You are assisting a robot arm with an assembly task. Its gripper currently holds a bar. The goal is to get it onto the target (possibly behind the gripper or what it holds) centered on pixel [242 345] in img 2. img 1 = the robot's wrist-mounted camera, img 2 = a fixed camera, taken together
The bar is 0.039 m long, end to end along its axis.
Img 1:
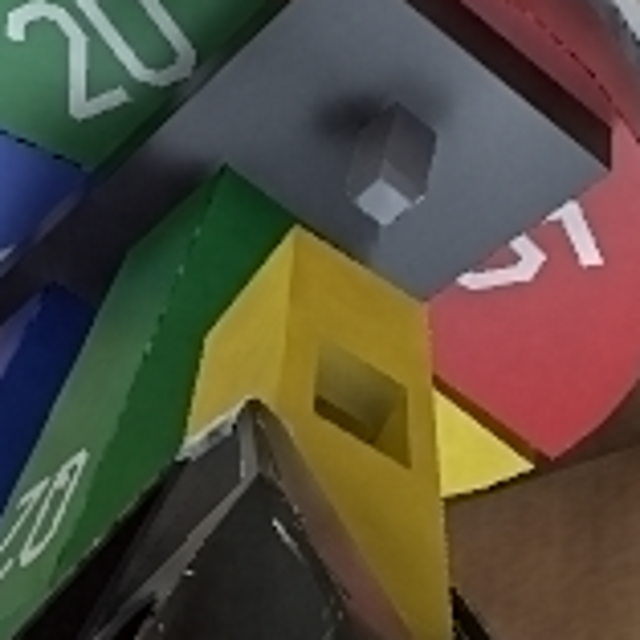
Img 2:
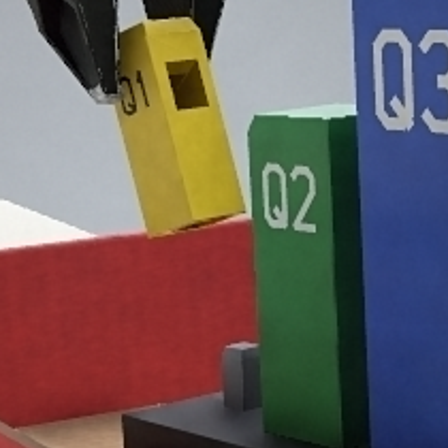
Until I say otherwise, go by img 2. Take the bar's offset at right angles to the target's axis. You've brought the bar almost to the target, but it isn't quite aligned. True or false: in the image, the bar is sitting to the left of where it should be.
True
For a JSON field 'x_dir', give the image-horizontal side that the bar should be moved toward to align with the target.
right
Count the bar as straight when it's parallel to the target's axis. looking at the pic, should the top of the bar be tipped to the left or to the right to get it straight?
right
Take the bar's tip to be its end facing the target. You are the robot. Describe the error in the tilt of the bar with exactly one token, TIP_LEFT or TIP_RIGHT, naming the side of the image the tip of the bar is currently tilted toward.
TIP_RIGHT
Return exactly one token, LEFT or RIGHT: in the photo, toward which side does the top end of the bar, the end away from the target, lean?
LEFT
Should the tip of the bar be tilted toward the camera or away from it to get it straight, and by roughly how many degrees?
Away from the camera, 13°
